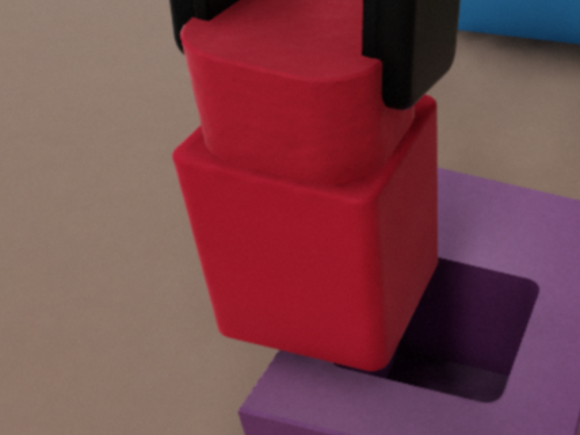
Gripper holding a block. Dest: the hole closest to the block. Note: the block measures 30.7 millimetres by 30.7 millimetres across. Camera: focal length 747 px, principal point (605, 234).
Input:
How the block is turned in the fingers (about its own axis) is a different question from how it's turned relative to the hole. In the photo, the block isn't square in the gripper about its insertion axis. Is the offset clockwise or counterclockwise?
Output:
Counterclockwise
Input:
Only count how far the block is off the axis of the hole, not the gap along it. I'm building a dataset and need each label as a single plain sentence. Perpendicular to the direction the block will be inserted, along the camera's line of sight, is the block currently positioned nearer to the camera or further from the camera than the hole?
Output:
It is positioned further from the camera.
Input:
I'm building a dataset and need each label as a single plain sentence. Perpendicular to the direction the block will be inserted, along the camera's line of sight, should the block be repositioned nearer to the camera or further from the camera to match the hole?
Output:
It should be repositioned nearer to the camera.
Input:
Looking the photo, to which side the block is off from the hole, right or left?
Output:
Left
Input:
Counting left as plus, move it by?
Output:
-18.8 mm
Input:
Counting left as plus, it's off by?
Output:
18.8 mm
